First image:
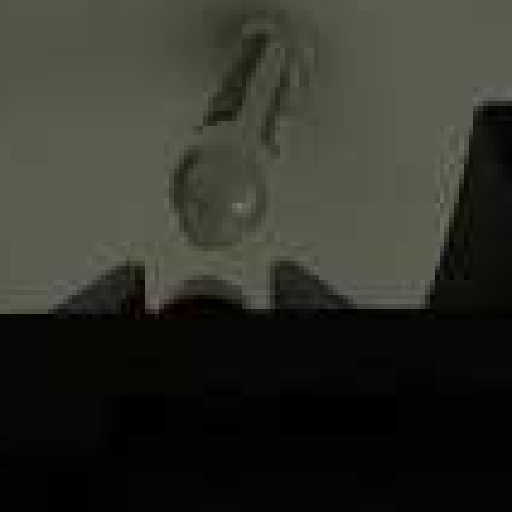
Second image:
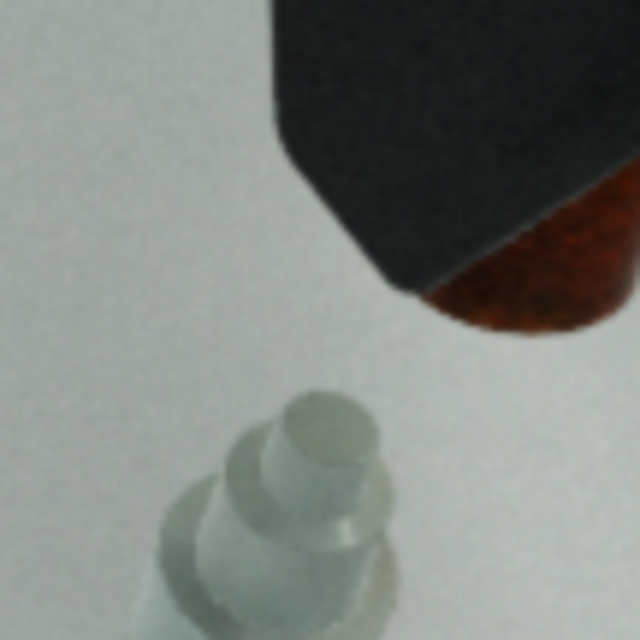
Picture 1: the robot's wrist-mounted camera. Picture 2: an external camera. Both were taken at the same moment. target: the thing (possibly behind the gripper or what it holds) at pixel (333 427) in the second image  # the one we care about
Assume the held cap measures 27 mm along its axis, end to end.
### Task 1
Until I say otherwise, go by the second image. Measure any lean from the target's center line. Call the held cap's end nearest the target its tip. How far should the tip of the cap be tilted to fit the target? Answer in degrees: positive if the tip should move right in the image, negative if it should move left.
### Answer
-12°
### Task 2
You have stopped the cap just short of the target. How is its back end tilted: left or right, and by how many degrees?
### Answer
Left, 12°
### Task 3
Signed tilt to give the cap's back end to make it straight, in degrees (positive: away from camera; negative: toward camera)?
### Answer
-7°
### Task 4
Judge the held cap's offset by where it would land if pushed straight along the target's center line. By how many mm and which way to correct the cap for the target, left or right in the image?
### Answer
6.6 mm left
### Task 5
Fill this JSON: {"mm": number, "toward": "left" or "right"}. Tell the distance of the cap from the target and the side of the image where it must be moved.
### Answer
{"mm": 6.6, "toward": "left"}
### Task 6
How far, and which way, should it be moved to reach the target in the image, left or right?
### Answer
6.6 mm left
